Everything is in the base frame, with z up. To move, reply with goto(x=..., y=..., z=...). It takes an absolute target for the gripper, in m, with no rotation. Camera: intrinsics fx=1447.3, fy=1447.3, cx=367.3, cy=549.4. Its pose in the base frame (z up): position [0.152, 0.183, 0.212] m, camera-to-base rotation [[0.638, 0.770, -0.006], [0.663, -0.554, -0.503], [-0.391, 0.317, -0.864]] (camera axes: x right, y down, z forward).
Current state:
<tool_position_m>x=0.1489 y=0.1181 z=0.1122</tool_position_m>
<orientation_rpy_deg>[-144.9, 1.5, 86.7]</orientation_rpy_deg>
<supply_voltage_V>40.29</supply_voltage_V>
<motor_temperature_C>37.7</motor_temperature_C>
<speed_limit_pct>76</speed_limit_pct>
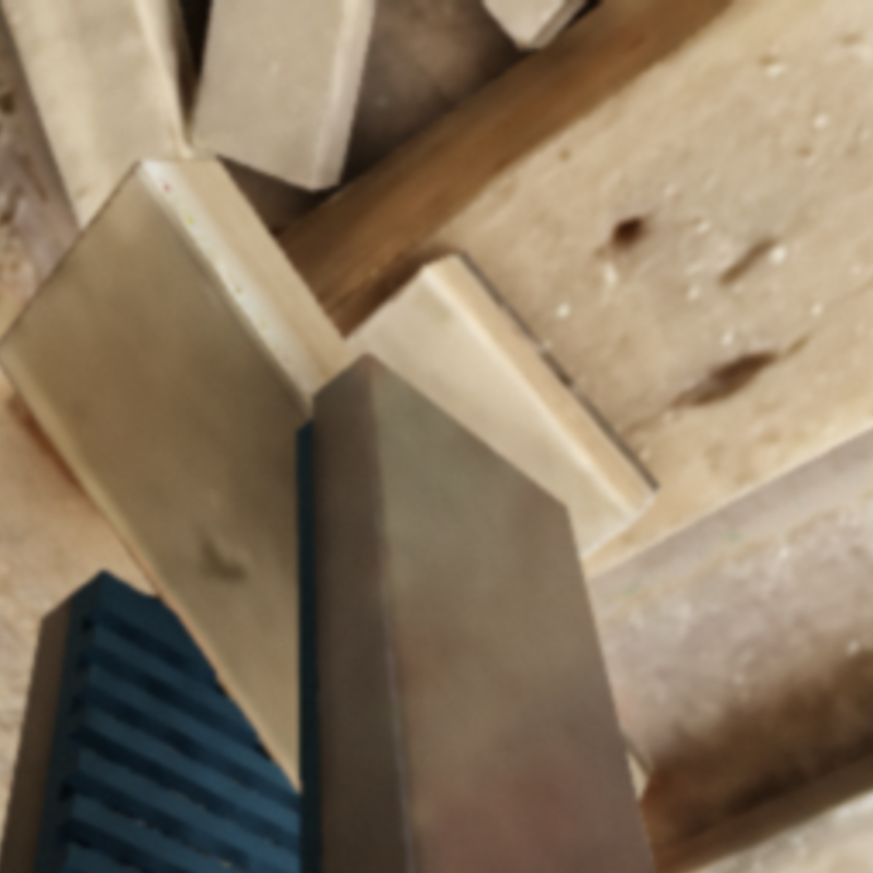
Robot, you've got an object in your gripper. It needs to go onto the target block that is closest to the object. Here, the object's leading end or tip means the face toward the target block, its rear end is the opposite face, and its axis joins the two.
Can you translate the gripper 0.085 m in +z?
goto(x=0.1489, y=0.1181, z=0.1972)
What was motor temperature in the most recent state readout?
37.7 C
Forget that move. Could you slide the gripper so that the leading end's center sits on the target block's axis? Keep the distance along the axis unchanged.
goto(x=0.1541, y=0.1013, z=0.1122)
